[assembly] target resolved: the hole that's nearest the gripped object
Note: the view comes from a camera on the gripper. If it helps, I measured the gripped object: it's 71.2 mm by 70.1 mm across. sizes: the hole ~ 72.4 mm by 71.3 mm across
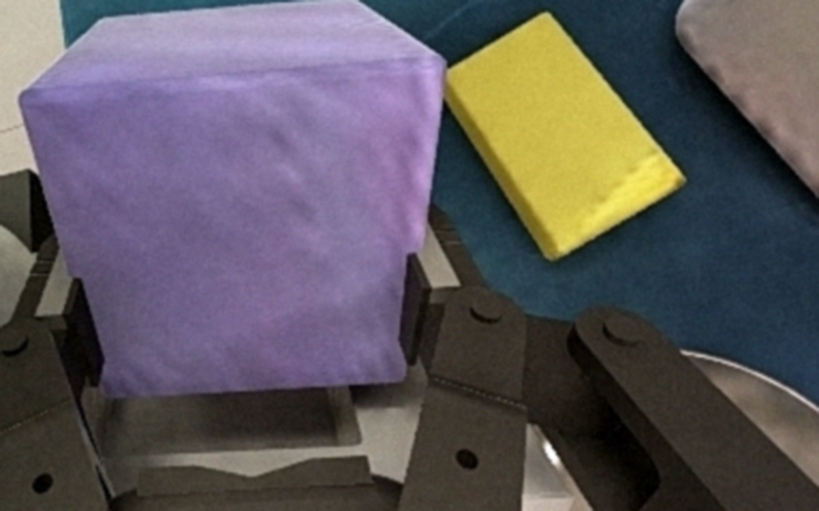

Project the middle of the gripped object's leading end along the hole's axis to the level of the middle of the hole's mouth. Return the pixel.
x=248, y=335
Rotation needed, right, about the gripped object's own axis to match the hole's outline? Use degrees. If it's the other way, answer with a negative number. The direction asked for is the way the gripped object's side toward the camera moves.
1
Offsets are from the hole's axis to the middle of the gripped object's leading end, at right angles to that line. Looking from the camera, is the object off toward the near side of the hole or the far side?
Far side
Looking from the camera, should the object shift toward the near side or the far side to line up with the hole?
Near side
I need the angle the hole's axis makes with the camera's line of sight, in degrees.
48°
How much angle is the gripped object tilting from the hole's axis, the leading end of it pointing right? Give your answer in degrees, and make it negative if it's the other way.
2
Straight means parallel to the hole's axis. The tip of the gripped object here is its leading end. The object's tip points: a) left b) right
b
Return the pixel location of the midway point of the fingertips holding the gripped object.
x=241, y=227
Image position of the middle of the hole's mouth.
x=213, y=345
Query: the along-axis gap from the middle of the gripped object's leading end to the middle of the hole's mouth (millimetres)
14.6 mm
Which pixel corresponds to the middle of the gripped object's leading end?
x=246, y=296
